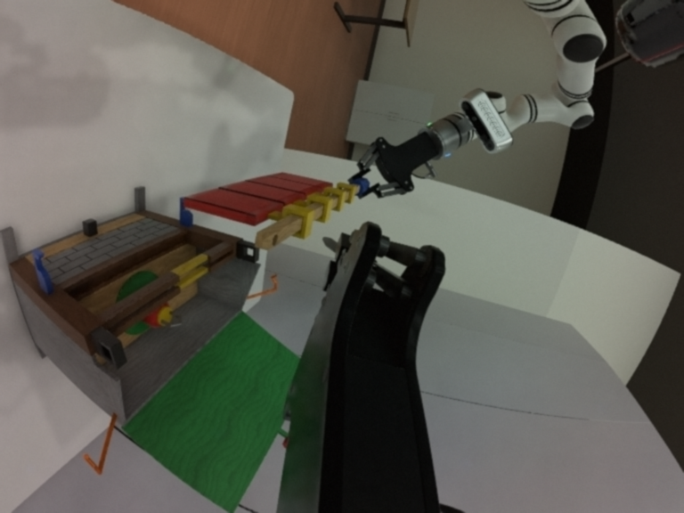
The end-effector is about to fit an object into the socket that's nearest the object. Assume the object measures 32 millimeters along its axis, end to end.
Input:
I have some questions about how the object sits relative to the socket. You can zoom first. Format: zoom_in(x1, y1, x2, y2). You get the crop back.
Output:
zoom_in(240, 160, 360, 280)
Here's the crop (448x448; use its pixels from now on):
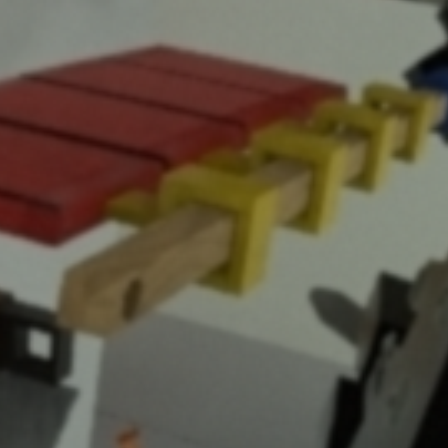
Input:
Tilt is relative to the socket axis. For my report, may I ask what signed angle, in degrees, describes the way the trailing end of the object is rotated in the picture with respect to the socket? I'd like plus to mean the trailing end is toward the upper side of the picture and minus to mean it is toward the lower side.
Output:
-19°
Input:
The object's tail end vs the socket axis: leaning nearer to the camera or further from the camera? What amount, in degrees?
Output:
18° nearer
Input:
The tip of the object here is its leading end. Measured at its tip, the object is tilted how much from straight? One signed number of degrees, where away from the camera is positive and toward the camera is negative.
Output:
+18°
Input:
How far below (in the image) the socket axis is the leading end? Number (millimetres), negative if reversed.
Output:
-8.0
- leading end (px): (311, 292)
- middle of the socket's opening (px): (132, 299)
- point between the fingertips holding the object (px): (407, 361)
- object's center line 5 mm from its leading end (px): (335, 310)
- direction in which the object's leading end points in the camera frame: [-0.72, -0.54, 0.43]
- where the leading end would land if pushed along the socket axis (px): (148, 249)
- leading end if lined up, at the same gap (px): (295, 344)
